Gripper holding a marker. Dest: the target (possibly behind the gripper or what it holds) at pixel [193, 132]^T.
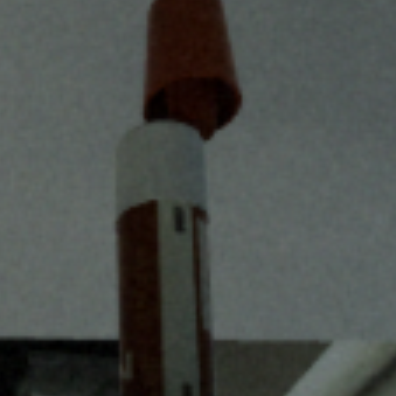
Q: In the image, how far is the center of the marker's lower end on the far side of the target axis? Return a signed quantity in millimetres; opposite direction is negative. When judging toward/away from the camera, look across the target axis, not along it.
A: 0
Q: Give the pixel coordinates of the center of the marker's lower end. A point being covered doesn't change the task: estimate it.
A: [158, 148]
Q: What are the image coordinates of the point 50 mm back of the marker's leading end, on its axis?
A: [167, 389]
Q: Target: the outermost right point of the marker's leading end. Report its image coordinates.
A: [205, 143]
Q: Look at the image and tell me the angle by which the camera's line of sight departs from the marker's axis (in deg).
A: 54°
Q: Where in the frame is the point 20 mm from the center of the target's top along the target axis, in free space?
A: [199, 224]
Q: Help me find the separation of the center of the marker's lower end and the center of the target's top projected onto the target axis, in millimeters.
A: 2 mm
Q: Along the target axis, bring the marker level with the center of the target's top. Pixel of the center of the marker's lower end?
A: [158, 138]
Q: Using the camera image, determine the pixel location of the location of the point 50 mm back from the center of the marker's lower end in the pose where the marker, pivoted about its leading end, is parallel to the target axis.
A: [172, 389]
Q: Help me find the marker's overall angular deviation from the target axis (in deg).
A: 1°
